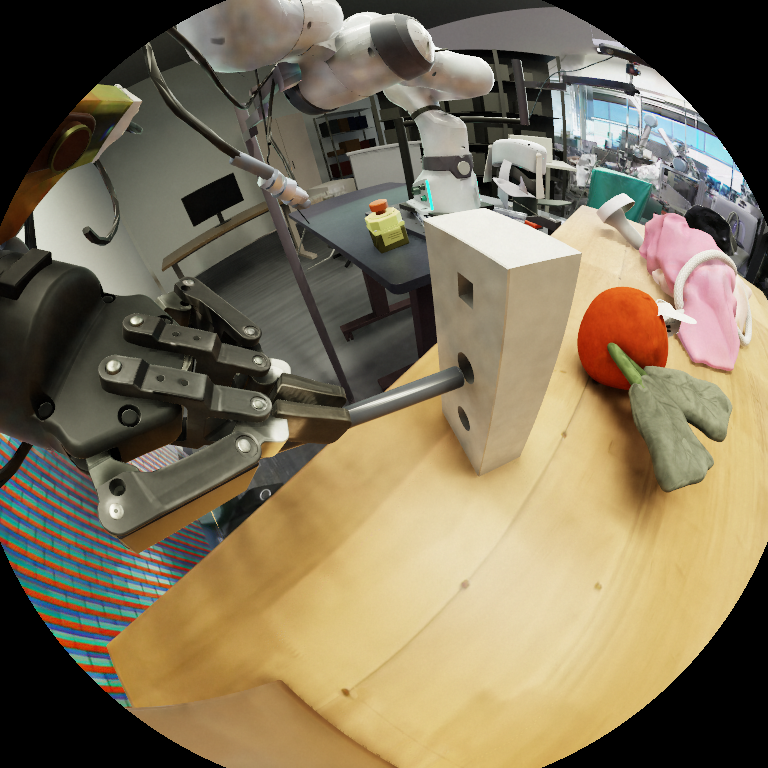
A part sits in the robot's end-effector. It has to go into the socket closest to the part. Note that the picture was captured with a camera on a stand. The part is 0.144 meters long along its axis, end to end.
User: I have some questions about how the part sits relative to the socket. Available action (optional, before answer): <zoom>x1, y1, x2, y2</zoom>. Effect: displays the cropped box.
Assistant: <zoom>390, 310, 500, 420</zoom>
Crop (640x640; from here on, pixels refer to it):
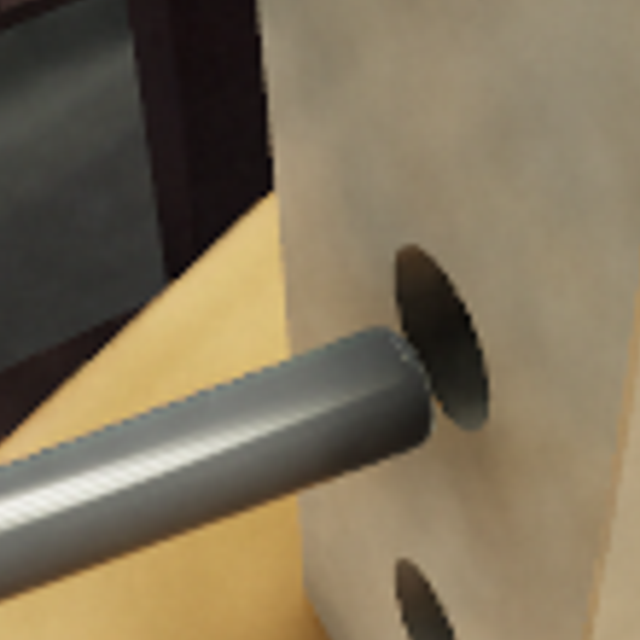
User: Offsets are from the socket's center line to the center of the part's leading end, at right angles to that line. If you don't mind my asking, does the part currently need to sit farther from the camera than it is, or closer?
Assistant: closer
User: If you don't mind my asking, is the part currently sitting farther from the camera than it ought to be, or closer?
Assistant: farther
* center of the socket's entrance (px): [440, 339]
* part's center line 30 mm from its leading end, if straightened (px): [94, 502]
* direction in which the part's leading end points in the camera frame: [0.94, -0.35, -0.03]
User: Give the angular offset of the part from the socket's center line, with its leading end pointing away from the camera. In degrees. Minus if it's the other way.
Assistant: -5
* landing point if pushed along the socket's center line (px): [441, 369]
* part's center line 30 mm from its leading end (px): [91, 501]
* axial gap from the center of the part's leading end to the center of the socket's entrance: 2.5 mm
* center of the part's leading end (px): [416, 379]
